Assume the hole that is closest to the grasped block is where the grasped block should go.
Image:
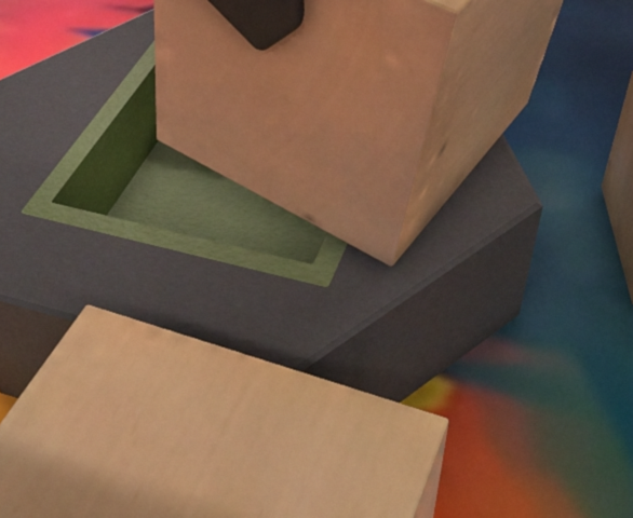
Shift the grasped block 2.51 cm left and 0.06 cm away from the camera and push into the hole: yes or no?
No. Tilt the grasped block's back end 6° left and 4° away from the camera, pivoting on its leading end. Turn it 14° counterclockwise, as seen from its back end. Then make that move, and push it straight in.
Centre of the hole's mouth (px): x=231, y=141
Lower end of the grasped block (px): x=346, y=121
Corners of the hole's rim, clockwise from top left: x=169, y=45, x=396, y=85, x=312, y=264, x=50, y=202
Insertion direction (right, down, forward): [0.07, 0.70, 0.71]
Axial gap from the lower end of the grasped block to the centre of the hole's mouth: 0.49 cm
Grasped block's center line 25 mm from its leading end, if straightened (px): x=349, y=20
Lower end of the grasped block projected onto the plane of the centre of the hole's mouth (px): x=346, y=139
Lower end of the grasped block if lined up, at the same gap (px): x=230, y=123
